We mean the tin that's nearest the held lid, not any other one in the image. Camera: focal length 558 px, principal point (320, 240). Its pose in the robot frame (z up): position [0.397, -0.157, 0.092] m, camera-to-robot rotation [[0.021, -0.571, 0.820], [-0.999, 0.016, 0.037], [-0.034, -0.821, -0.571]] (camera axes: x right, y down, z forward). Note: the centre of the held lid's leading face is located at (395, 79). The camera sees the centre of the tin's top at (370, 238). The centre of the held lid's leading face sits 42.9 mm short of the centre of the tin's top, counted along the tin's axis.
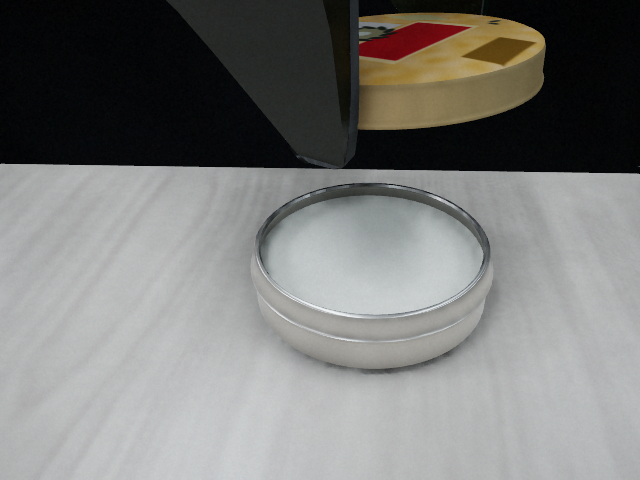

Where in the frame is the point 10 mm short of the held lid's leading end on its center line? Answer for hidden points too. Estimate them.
(395, 38)
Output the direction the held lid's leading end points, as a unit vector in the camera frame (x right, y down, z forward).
[0.08, 0.85, 0.53]
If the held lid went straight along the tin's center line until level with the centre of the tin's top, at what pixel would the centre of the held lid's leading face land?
(389, 221)
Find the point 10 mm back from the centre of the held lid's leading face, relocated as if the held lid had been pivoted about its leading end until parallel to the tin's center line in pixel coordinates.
(397, 39)
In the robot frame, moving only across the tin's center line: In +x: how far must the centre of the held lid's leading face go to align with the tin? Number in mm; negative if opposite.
-8.6
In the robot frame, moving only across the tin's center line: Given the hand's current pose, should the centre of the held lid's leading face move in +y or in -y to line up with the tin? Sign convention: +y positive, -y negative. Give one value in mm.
6.2
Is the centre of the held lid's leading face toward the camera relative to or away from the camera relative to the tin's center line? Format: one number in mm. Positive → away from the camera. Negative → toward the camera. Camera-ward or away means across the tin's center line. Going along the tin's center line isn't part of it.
9.1
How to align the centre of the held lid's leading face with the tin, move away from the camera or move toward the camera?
toward
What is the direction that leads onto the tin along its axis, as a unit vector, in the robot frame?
[0.00, 0.00, -1.00]
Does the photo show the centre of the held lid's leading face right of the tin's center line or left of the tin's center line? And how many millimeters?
right, 5.4 mm
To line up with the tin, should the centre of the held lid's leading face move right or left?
left
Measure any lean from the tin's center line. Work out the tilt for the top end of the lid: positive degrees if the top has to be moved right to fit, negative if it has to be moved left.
+3°
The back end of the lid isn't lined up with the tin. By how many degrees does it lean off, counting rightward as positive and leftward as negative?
-3°
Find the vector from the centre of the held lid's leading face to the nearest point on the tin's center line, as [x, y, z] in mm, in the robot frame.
[-8.6, 6.2, 0.0]
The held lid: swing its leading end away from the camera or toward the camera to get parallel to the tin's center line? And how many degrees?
away, 2°
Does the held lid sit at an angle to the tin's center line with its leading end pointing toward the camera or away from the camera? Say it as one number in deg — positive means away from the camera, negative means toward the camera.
-2
